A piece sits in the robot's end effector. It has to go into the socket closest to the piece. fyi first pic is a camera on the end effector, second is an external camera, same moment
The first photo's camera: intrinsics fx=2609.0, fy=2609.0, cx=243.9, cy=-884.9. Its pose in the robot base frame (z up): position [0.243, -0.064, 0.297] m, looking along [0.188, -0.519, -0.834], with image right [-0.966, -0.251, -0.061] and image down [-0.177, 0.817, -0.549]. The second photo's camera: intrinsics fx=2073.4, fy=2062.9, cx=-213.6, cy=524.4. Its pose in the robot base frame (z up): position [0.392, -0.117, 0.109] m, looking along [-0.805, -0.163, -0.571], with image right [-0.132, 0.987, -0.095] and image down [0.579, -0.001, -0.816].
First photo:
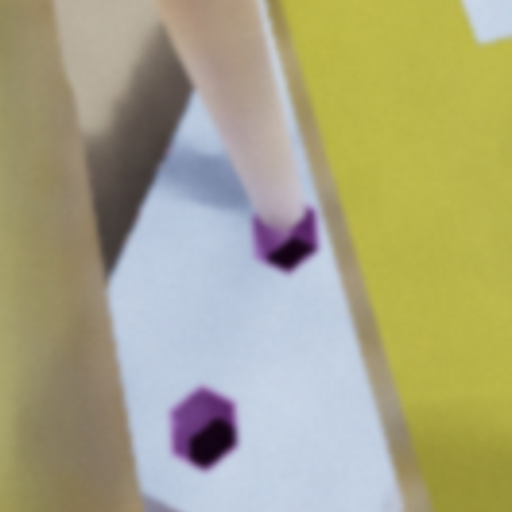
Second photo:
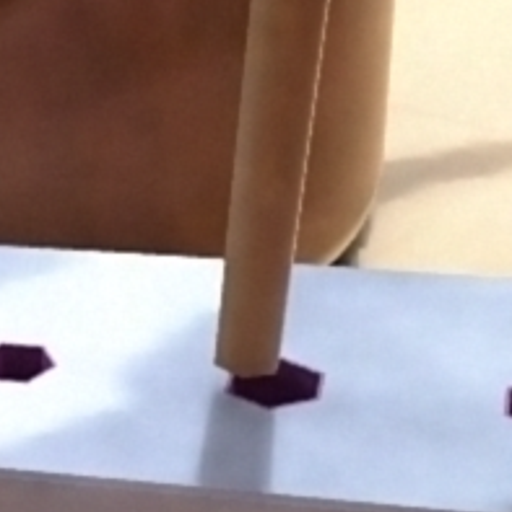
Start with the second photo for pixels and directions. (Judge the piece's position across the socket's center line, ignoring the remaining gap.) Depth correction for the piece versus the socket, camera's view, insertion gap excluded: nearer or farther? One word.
farther
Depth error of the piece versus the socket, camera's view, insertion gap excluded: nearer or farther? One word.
nearer
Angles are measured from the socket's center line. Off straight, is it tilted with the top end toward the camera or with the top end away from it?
Top away
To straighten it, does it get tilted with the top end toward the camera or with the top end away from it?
Top toward
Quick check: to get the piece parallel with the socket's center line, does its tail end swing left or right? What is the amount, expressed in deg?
Left, 4°
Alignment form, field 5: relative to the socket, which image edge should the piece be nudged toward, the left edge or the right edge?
Right edge
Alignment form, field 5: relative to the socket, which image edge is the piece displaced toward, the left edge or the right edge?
Left edge
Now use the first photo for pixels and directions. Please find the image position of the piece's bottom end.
(281, 205)
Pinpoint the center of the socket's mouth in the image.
(285, 233)
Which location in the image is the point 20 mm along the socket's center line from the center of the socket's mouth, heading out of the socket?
(274, 190)
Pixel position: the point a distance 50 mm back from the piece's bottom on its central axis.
(255, 128)
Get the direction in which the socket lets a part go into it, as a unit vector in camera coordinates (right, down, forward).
[0.06, 0.55, 0.83]
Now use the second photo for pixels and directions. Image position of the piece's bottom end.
(247, 361)
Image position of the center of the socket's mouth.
(274, 383)
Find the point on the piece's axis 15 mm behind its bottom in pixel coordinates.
(271, 157)
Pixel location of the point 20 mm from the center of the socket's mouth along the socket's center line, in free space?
(287, 113)
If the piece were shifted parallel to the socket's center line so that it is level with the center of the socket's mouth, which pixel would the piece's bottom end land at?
(246, 389)
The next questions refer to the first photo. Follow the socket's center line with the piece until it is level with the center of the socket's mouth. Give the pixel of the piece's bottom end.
(283, 209)
